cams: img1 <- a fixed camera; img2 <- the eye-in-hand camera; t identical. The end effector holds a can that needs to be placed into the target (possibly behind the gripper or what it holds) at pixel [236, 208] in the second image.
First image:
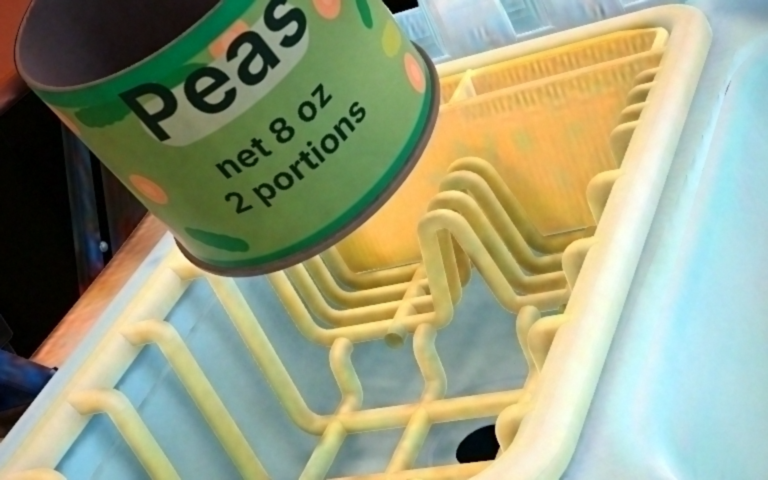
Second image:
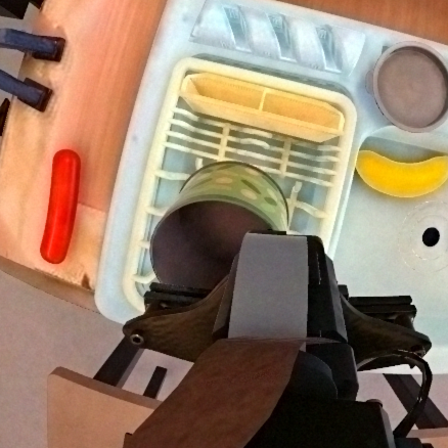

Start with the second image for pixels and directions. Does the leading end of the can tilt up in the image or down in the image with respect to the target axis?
up

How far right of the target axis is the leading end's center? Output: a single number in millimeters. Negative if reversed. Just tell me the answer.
-2

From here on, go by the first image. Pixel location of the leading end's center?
(303, 152)

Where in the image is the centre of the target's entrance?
(363, 245)

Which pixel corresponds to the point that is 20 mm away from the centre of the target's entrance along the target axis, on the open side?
(323, 170)

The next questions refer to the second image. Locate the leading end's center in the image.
(231, 214)

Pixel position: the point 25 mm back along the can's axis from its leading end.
(225, 233)

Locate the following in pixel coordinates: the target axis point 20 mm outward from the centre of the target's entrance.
(235, 212)

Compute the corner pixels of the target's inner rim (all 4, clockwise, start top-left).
(182, 65), (350, 105), (293, 339), (128, 299)

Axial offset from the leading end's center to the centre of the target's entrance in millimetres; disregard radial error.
26 mm

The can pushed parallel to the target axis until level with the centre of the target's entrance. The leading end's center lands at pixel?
(234, 209)

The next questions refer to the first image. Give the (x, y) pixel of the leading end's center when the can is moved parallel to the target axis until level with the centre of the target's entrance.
(355, 250)

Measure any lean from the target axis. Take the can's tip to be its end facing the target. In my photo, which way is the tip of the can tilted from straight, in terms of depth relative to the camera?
Away from the camera

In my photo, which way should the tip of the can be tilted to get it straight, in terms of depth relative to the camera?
Toward the camera

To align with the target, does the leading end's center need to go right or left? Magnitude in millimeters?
2 mm right

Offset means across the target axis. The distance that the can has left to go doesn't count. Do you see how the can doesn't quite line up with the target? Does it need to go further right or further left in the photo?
It needs to go further right.
